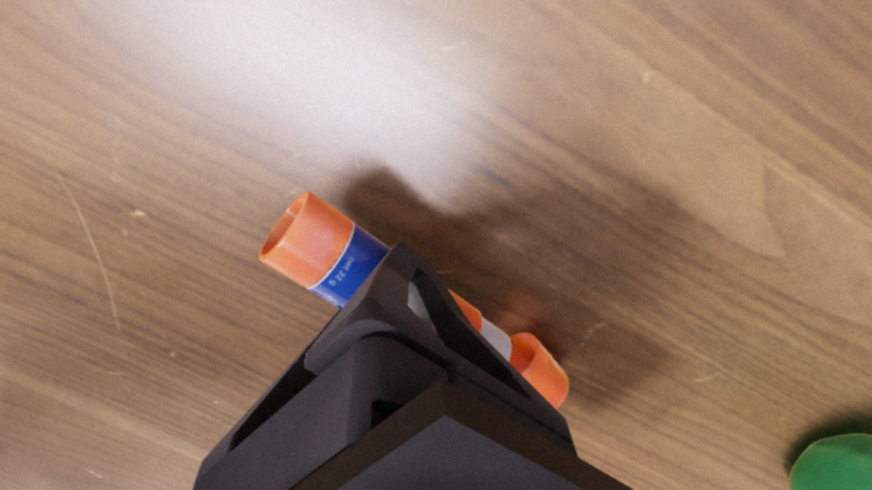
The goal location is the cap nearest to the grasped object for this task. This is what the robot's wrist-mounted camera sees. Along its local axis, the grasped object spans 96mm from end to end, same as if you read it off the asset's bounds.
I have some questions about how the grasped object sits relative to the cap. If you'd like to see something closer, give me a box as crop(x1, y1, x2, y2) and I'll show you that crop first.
crop(280, 120, 620, 460)
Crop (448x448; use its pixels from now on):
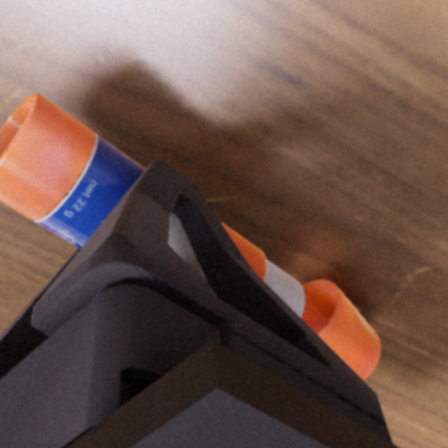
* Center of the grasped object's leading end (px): (274, 313)
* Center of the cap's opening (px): (303, 311)
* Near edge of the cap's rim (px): (320, 329)
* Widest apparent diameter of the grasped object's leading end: 80 px
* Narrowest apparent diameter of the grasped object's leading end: 50 px
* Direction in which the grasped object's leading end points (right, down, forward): [0.72, 0.54, 0.42]
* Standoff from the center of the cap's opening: 11.2 mm
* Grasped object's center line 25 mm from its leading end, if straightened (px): (224, 259)
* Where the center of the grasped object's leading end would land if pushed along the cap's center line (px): (296, 336)
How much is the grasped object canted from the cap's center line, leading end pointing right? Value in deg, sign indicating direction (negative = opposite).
11
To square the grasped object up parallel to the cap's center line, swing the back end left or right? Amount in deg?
11° right
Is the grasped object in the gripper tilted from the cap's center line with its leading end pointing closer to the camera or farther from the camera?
Farther
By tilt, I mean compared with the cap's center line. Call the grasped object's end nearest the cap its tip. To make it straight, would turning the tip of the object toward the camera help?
Yes
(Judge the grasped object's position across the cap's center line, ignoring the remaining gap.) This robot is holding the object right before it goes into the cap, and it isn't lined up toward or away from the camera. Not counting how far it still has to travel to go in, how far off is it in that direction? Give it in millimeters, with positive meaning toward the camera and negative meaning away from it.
+6.9 mm
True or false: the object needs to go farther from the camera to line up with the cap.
True
